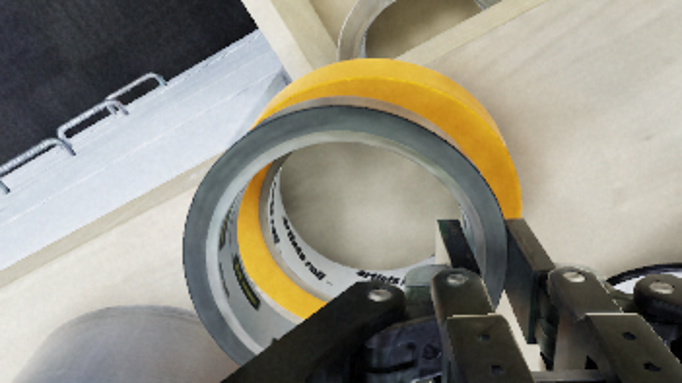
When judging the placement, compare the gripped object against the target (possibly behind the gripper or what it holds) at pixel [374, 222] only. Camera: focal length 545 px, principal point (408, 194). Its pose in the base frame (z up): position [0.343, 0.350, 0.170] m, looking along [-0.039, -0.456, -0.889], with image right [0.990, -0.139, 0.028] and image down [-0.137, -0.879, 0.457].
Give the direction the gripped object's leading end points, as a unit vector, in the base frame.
[-0.05, -0.17, -0.98]
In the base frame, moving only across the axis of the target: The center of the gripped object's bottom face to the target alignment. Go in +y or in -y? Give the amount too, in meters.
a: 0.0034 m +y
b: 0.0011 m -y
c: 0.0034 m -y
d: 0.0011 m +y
c
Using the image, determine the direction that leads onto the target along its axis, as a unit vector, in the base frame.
[0.00, 0.00, -1.00]
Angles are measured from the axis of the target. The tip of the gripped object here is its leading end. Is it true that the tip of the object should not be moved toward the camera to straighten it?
No
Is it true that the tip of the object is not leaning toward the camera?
Yes
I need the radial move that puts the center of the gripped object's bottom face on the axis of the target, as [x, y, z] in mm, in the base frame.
[6.7, -3.4, 0.0]
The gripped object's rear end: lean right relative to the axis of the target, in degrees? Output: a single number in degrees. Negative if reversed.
0.4
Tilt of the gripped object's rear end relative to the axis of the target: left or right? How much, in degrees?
right, 0.4 degrees
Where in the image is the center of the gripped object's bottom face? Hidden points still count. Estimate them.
(351, 237)
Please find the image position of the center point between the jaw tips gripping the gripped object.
(482, 248)
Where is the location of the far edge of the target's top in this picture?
(363, 336)
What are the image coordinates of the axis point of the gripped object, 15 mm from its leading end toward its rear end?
(349, 255)
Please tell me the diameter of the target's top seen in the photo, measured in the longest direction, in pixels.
299 px
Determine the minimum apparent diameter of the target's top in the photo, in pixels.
258 px
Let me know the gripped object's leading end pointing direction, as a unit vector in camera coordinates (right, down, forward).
[-0.06, -0.29, 0.95]
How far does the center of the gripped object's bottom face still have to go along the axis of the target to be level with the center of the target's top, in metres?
0.0142 m
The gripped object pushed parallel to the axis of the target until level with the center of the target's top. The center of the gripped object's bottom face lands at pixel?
(354, 216)
